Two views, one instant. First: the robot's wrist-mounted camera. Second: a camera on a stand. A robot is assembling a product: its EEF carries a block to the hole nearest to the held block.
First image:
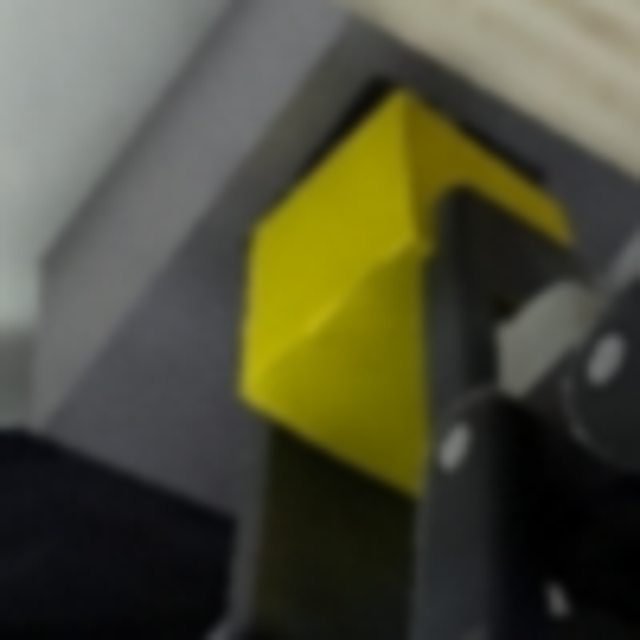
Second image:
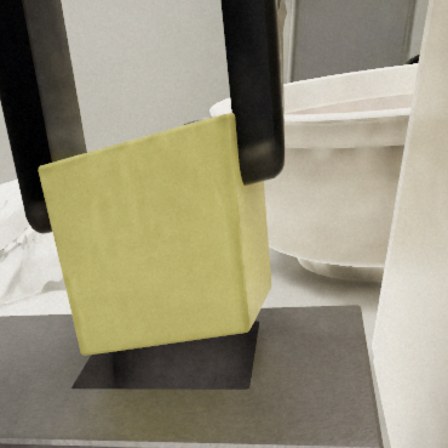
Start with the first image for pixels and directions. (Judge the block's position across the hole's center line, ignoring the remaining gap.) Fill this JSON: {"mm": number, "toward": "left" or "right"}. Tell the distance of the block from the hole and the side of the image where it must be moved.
{"mm": 0.9, "toward": "left"}

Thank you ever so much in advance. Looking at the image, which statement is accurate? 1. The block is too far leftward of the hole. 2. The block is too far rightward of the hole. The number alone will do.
2

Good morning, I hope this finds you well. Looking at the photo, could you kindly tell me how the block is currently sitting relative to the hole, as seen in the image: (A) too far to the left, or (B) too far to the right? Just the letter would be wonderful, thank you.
B

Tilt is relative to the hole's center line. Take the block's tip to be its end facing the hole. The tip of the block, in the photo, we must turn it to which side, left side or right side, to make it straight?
left

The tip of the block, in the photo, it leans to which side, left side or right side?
right

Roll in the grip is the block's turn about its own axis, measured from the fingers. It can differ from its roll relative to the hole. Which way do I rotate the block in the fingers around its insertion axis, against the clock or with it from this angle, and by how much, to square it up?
Against the clock, 5.0°

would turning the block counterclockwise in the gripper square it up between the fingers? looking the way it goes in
yes

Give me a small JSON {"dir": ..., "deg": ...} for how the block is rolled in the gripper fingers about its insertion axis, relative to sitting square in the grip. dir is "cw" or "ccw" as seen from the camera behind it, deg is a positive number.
{"dir": "cw", "deg": 5.0}

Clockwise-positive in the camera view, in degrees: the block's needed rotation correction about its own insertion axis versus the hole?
-4.4°

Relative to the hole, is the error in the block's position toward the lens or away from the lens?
Toward the lens

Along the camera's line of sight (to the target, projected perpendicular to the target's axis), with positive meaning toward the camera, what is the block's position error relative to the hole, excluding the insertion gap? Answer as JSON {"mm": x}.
{"mm": 2.0}

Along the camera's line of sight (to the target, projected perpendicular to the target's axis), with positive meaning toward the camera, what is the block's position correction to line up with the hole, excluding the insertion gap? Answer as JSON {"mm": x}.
{"mm": -2.0}
